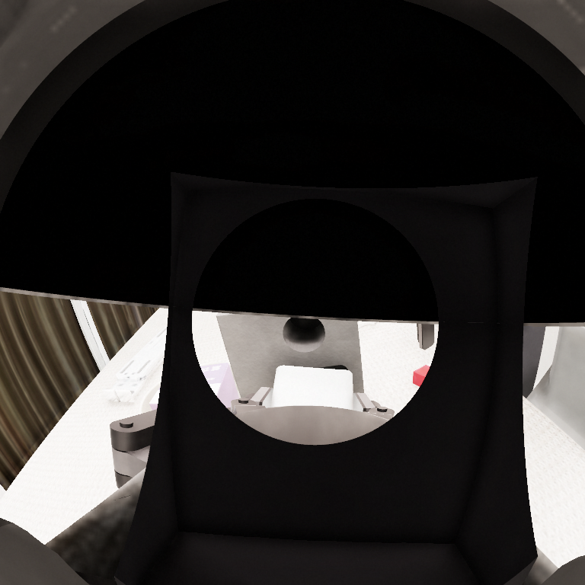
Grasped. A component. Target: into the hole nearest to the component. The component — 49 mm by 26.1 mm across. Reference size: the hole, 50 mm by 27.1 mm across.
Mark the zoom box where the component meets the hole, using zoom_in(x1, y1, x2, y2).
zoom_in(240, 300, 390, 450)
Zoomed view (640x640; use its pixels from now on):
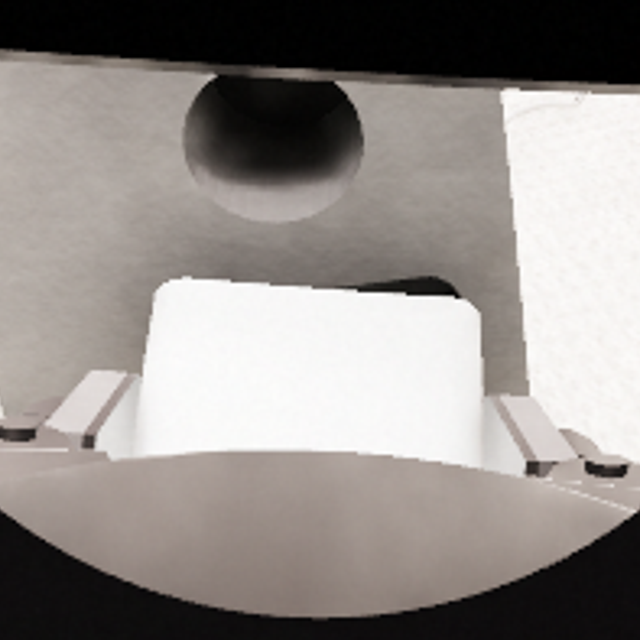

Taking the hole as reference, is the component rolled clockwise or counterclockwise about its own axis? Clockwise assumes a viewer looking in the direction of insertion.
Clockwise

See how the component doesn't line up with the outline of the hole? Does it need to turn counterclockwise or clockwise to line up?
counterclockwise

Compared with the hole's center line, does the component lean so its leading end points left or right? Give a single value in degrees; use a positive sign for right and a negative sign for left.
1

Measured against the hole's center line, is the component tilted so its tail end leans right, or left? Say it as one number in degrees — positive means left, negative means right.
1

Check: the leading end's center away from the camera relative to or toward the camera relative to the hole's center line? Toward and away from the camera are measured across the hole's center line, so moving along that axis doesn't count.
Toward

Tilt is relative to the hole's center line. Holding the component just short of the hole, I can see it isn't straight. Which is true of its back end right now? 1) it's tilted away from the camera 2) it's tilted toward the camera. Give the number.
1

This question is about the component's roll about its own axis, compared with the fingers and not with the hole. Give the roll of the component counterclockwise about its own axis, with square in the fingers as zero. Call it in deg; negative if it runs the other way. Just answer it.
-1

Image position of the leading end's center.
(314, 333)

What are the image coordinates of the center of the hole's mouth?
(313, 361)

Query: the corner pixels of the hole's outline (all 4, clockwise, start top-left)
(146, 308), (458, 271), (473, 407), (179, 438)

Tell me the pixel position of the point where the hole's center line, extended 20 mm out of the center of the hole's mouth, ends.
(309, 436)

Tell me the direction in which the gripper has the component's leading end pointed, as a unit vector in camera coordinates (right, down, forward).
[0.10, -0.66, 0.75]

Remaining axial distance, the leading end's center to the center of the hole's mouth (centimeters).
0.62 cm

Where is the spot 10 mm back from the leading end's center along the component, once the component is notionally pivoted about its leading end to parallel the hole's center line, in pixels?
(312, 371)

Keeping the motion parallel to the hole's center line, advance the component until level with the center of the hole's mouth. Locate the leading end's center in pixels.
(315, 312)
